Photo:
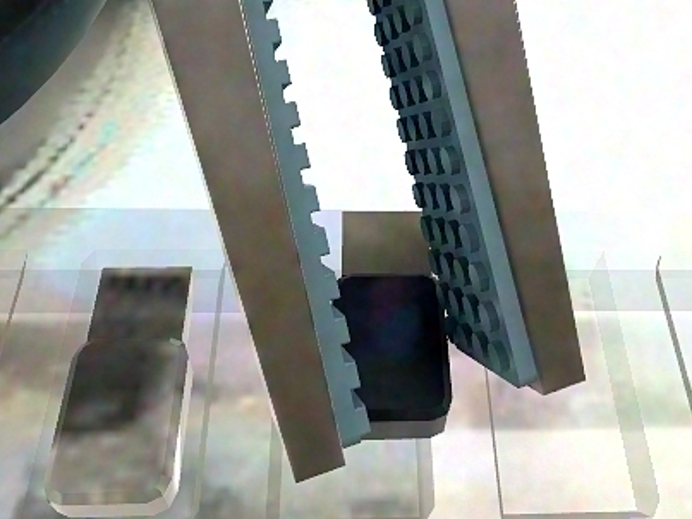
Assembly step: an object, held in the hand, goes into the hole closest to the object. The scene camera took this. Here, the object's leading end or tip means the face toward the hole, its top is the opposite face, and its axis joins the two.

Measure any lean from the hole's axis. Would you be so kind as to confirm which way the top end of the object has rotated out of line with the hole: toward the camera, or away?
Away
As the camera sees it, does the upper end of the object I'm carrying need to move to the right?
Yes
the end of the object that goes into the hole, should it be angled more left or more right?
left
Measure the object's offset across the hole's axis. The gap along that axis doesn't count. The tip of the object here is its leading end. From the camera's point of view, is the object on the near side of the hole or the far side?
The far side.
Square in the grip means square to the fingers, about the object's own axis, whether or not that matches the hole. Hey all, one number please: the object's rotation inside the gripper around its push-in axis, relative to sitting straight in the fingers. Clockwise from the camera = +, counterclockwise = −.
17°
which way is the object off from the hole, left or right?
right
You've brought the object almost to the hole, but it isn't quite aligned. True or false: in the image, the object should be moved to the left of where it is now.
True
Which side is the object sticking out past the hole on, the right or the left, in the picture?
right
